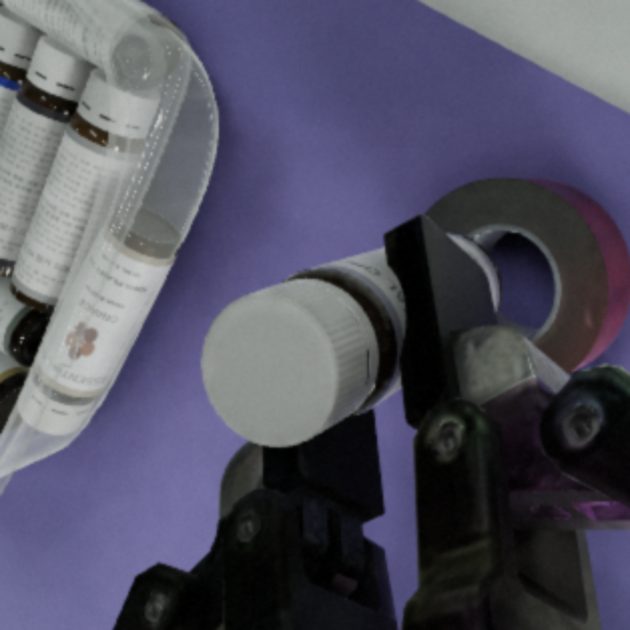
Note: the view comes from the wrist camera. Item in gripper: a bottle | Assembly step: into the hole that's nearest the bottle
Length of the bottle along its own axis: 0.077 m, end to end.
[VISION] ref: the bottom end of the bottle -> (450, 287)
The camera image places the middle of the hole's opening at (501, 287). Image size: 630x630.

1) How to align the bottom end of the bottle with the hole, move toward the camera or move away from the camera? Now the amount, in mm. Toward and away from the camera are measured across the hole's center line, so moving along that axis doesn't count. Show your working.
Leading end at (450, 287), hole at (501, 287)
Gap along the axis ≈ 27.2 mm
Pushed straight in, it lands at (496, 274)
Its miss has a component of 0.9 px away from the camera
Scale that way ≈ 3.96 px/mm
Offset = 0.9 / 3.96 = 0.2 mm
Answer: 0.2 mm toward

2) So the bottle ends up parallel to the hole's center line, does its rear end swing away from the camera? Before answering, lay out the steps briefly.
If it were straight, the bottle would be seen about 24° from end-on
It's seen about 21° from end-on
Its rear end leans 24 - 21 = 3° toward the camera, so its leading end points away from the camera
Answer: yes

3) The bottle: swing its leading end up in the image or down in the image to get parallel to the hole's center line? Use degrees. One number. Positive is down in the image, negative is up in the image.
3
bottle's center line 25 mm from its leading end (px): (407, 307)
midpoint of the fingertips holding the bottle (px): (375, 284)
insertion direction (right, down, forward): [0.44, -0.07, 0.89]
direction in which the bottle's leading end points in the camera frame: [0.37, -0.11, 0.92]
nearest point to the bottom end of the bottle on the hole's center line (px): (455, 301)
